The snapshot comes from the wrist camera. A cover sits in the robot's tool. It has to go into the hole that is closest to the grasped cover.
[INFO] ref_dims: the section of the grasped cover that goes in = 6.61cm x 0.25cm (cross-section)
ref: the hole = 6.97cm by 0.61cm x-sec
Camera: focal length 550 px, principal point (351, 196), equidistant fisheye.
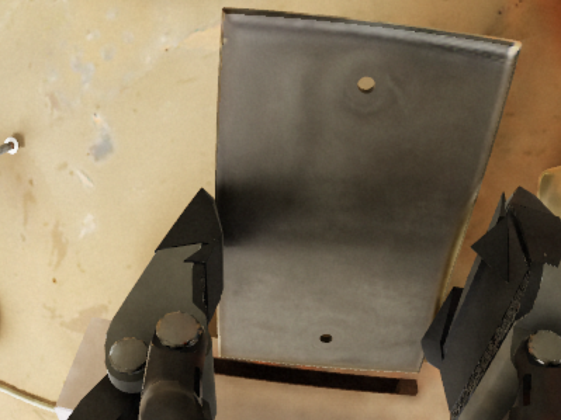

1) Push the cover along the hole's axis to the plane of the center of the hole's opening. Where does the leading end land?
(316, 381)
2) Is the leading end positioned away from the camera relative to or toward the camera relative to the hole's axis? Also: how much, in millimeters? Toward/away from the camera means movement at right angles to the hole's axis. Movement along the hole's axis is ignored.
Toward, 0.3 mm
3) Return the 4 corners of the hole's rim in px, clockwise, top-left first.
(197, 355), (399, 379), (400, 393), (194, 369)
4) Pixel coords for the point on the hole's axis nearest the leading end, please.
(302, 361)
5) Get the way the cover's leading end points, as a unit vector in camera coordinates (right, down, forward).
[-0.15, 0.84, 0.53]
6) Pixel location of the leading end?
(320, 365)
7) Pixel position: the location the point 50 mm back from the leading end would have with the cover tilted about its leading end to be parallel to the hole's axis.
(347, 248)
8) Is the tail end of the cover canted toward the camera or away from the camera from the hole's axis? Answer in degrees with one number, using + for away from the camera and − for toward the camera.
1
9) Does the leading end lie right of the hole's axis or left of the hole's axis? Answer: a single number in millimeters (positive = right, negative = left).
6.0
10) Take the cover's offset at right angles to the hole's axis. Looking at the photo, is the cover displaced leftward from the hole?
No
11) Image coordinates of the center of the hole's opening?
(299, 376)
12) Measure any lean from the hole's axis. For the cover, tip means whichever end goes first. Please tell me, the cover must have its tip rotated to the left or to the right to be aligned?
To the left.
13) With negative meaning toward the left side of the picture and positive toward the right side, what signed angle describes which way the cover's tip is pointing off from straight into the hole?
+2°
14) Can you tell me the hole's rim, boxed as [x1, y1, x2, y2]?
[194, 355, 400, 393]
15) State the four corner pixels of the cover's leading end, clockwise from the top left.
(219, 352), (417, 369), (418, 375), (218, 357)
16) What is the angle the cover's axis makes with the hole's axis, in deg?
2°
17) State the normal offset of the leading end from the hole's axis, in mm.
6.0 mm
